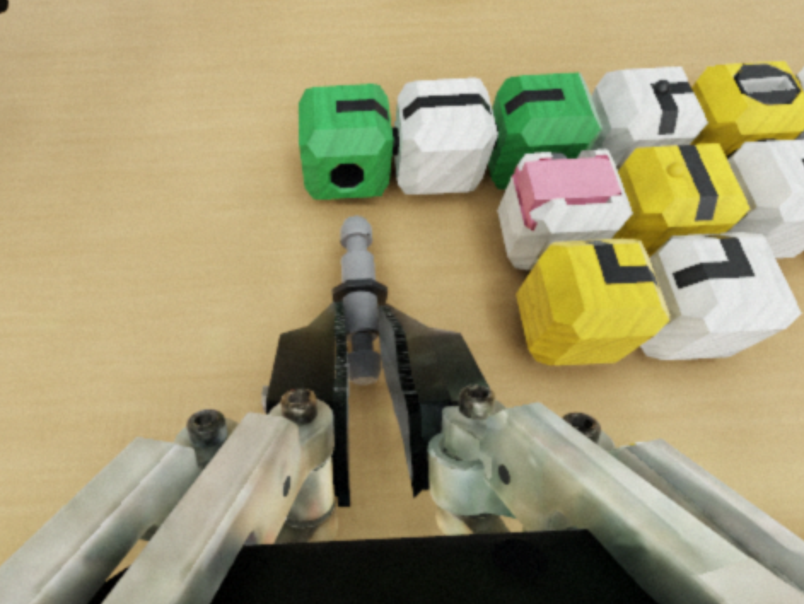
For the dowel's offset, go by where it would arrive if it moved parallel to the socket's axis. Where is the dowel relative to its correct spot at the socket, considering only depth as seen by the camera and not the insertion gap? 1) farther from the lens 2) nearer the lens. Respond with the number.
1

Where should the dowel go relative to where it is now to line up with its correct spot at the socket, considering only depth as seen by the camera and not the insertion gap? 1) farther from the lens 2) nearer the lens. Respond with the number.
2

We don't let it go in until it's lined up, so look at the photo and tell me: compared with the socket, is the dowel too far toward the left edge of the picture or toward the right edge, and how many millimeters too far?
Toward the right edge, 1.7 mm

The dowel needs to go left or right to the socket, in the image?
Left
